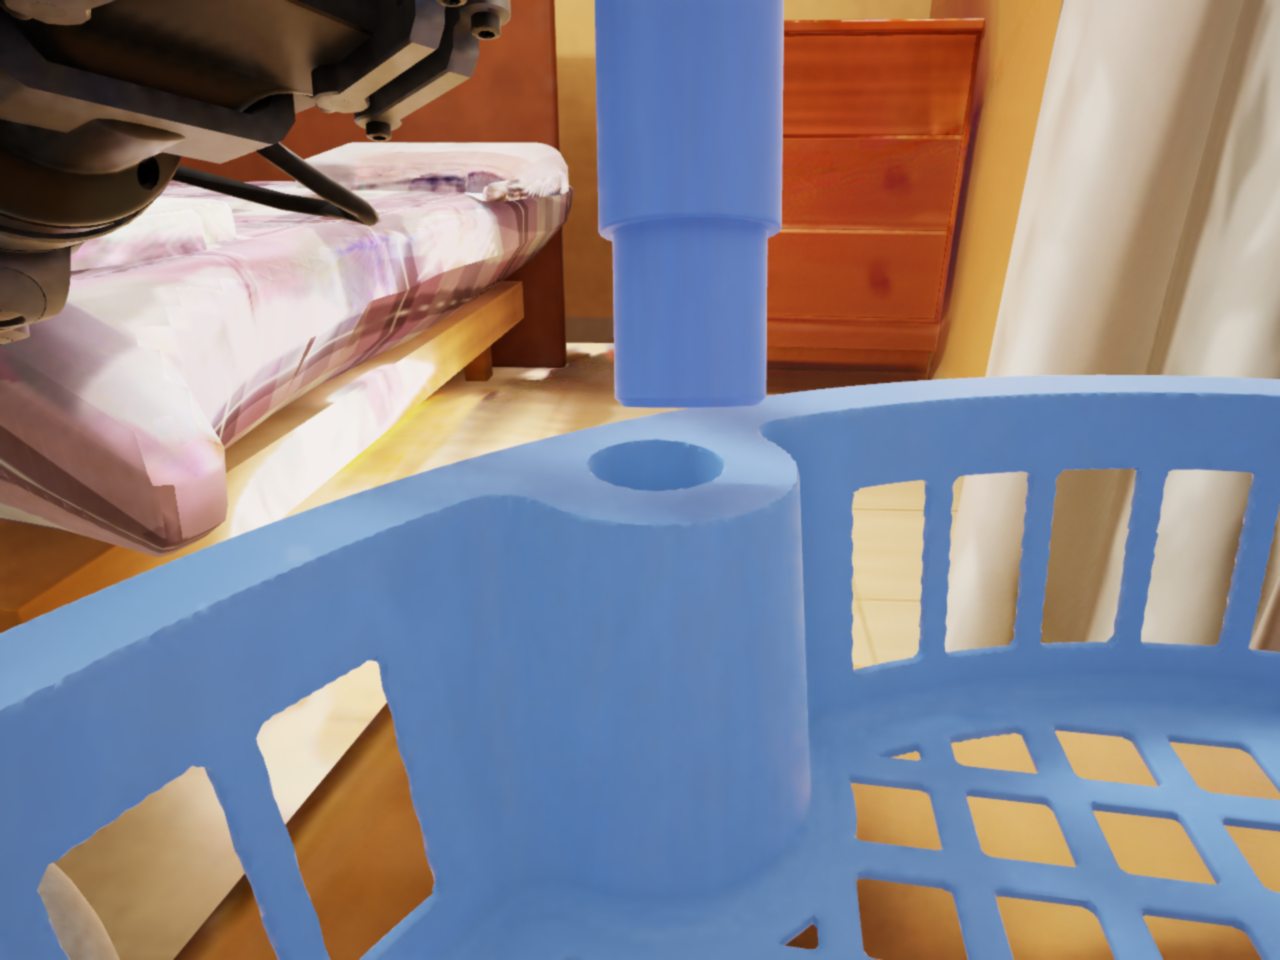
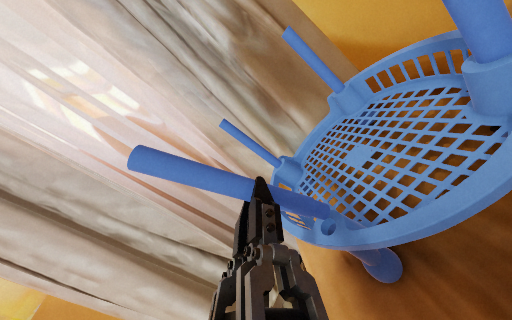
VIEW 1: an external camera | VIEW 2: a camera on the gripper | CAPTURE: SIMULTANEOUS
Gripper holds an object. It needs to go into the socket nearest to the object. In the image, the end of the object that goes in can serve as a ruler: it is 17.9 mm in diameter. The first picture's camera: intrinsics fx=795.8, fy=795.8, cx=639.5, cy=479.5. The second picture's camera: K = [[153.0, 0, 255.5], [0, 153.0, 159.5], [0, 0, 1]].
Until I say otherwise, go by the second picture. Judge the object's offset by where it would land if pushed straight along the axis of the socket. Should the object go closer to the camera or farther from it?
Closer
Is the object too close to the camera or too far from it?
Too far
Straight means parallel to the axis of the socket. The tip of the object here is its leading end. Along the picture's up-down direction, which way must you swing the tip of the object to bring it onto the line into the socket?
Downward
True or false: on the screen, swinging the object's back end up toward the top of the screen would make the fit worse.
False
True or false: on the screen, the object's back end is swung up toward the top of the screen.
False
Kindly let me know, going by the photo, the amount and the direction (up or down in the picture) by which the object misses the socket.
Up, 11.5 mm
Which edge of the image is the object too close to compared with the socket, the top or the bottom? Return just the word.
top
